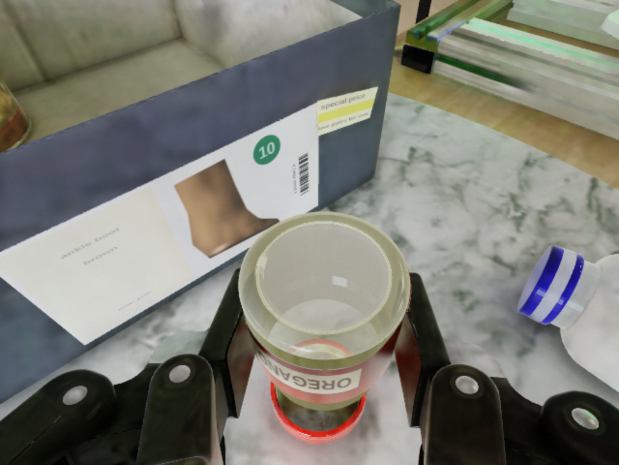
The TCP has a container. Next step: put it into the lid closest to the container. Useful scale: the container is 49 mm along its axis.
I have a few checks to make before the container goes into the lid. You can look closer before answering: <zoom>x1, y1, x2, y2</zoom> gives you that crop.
<zoom>190, 155, 500, 465</zoom>
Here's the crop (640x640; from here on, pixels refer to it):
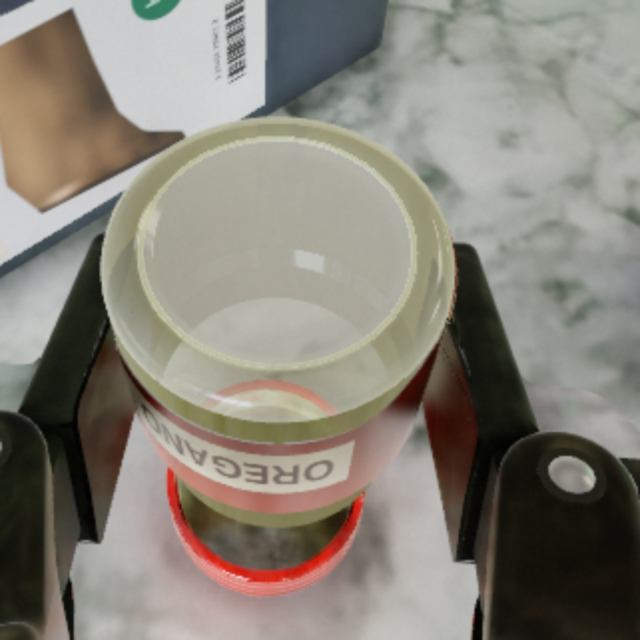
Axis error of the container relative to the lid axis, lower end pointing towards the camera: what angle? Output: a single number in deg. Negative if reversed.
0.3
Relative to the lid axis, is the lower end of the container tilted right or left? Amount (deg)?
0.3° right
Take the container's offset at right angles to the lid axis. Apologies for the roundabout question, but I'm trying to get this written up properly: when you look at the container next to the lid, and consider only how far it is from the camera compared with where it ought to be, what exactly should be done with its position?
Move it farther from the camera
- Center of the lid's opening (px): (265, 471)
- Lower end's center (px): (275, 402)
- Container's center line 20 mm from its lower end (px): (275, 346)
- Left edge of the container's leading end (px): (157, 401)
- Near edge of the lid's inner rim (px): (265, 573)
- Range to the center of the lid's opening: 18.8 cm
